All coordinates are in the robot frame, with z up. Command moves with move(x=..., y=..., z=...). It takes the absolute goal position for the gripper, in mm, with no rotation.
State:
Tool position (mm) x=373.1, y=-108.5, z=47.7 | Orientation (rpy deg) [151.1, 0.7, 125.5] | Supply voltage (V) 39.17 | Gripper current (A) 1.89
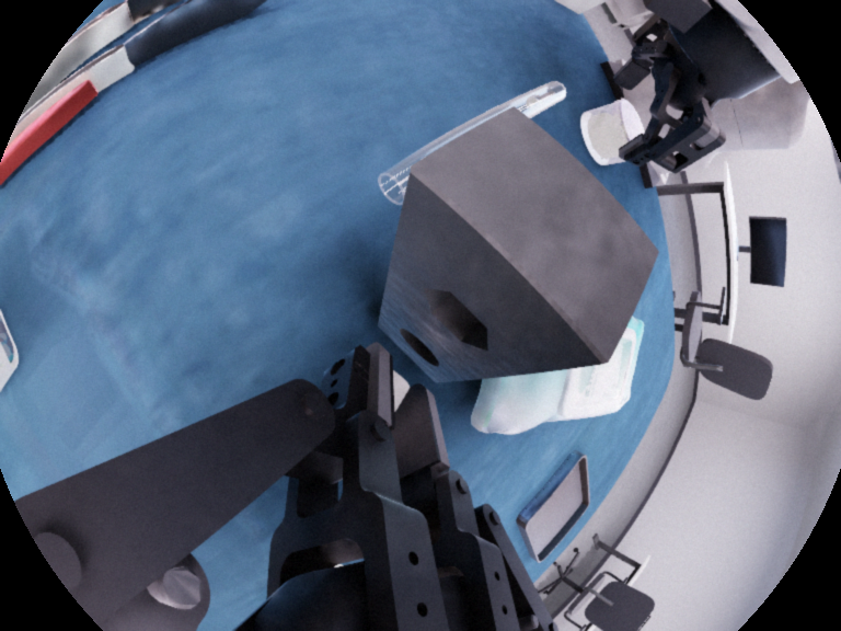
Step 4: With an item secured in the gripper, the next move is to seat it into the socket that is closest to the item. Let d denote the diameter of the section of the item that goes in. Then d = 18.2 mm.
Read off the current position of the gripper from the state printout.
x=373.1, y=-108.5, z=47.7

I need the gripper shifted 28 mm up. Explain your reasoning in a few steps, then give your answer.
Now at x=373.1, y=-108.5, z=47.7
Move by x=0.0, y=0.0, z=28.0
x: 373.1 + 0.0 = 373.1
y: -108.5 + 0.0 = -108.5
z: 47.7 + 28.0 = 75.7
Answer: move(x=373.1, y=-108.5, z=75.7)

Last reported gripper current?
1.89 A
